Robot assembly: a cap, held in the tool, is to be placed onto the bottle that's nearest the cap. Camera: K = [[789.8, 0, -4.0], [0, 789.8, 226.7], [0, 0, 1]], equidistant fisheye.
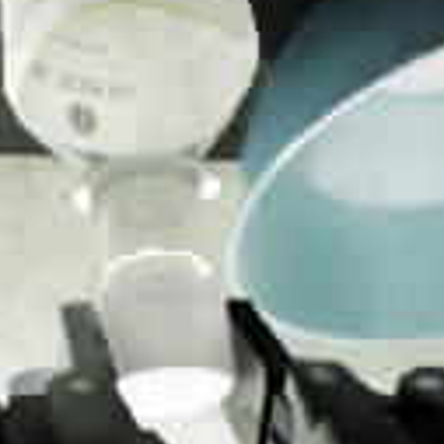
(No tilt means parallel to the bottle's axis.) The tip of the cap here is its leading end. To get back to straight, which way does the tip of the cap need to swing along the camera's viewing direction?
Toward the camera

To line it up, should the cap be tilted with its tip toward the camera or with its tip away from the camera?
Tilt it 5° with its tip toward the camera.

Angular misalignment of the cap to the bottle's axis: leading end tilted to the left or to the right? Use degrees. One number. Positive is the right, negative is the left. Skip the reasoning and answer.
-2
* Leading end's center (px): (156, 307)
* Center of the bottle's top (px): (154, 276)
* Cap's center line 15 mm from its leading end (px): (164, 371)
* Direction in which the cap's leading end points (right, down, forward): [0.00, -0.82, 0.58]
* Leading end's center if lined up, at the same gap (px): (157, 303)
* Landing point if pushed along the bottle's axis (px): (154, 280)
